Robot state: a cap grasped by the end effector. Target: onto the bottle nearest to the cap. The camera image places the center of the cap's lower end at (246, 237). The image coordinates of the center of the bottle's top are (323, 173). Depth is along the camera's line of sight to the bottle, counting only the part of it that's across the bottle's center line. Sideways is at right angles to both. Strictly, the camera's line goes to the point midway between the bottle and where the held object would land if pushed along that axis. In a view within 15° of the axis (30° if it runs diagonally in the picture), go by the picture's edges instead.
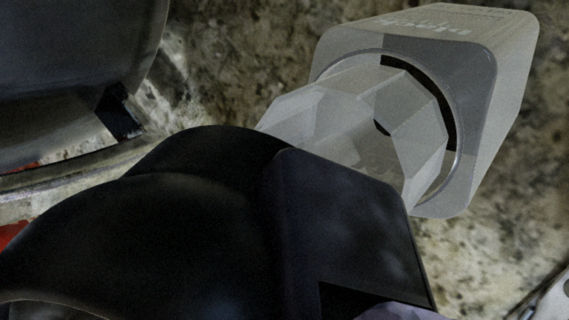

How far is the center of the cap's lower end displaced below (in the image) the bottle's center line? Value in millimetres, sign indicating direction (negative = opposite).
1.0
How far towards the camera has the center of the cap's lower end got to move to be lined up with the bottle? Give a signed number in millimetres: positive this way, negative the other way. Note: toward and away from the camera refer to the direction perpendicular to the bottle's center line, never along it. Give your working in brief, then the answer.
Leading end at (246, 237), bottle at (323, 173)
Gap along the axis ≈ 29.8 mm
Pushed straight on, it lands at (319, 181)
Its miss has a component of 8.3 px further from the camera
Scale that way ≈ 3.52 px/mm
Offset = 8.3 / 3.52 = 2.4 mm
=> 2.4
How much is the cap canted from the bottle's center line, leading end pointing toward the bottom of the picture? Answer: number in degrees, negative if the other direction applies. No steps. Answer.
-14
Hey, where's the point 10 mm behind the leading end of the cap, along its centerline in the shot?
(223, 273)
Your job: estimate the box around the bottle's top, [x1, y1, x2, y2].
[251, 87, 409, 252]
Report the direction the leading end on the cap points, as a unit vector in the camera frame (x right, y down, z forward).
[0.34, -0.49, 0.80]
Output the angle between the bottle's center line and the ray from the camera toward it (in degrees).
34
